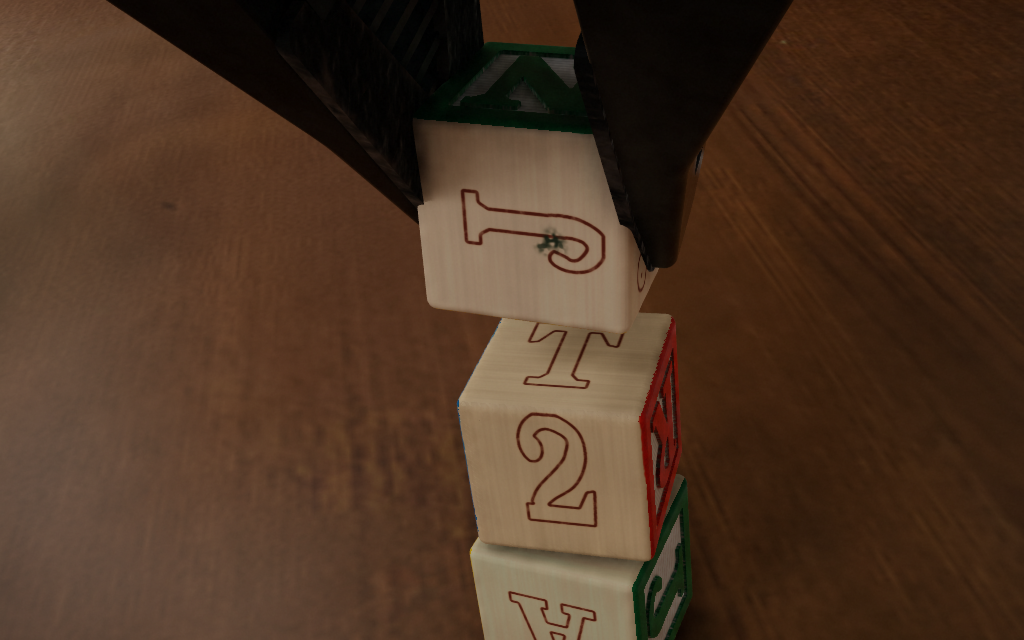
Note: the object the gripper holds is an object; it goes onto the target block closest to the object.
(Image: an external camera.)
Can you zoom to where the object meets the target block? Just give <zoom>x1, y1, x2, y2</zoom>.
<zoom>280, 30, 850, 600</zoom>
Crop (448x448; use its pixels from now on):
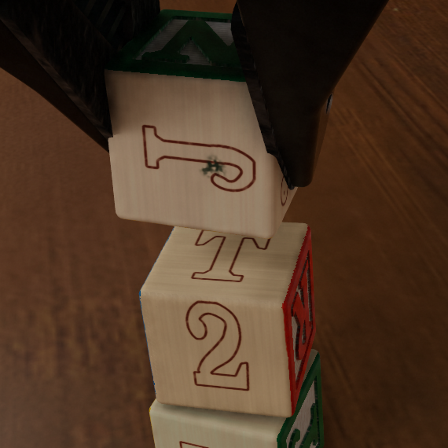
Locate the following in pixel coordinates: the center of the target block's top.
(226, 254)
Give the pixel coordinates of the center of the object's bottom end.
(216, 191)
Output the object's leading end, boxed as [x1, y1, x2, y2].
[113, 147, 312, 243]
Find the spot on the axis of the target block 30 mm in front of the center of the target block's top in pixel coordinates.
(213, 123)
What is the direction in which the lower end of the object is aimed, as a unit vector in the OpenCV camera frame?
[0.05, 0.85, 0.53]
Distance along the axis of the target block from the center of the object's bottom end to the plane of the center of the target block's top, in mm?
19.0 mm
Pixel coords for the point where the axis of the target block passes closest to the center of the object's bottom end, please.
(218, 174)
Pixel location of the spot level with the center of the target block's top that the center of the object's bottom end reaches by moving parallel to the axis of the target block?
(225, 273)
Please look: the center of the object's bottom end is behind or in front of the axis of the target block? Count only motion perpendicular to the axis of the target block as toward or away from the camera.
in front
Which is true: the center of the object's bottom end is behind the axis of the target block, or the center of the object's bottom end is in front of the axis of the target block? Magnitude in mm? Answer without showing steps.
6.7 mm in front
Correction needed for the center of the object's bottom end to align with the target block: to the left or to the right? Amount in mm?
0.6 mm right
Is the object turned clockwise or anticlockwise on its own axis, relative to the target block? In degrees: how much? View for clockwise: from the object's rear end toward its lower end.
3 deg clockwise
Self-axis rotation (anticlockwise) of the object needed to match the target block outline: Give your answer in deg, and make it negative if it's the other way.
+3
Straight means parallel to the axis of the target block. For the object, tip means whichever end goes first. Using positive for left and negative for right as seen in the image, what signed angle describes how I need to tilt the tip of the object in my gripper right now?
-3°
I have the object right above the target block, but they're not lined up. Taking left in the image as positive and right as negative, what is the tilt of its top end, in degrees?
-3°
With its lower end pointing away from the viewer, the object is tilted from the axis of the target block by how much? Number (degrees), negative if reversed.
+1
